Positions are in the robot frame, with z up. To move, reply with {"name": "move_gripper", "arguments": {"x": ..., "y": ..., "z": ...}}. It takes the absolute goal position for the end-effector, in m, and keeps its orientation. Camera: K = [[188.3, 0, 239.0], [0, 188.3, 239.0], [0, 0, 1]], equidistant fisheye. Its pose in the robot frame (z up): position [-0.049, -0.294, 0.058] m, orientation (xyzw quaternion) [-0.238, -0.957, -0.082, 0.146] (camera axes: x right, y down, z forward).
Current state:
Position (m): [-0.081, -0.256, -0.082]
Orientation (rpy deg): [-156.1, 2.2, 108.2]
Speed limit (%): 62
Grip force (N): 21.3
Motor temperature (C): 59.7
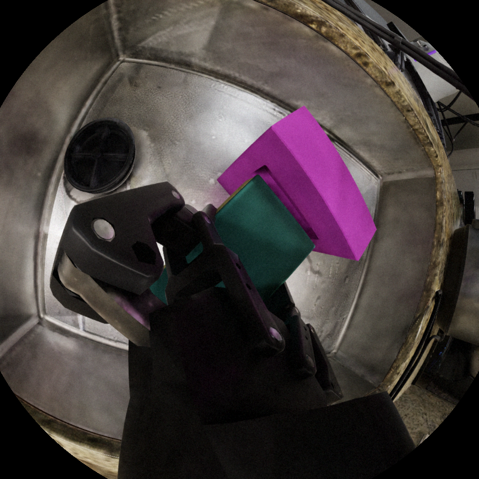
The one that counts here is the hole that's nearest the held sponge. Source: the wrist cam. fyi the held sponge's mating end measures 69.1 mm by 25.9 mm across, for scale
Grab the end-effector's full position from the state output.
[-0.081, -0.256, -0.082]
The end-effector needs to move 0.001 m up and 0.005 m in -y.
{"name": "move_gripper", "arguments": {"x": -0.081, "y": -0.261, "z": -0.081}}
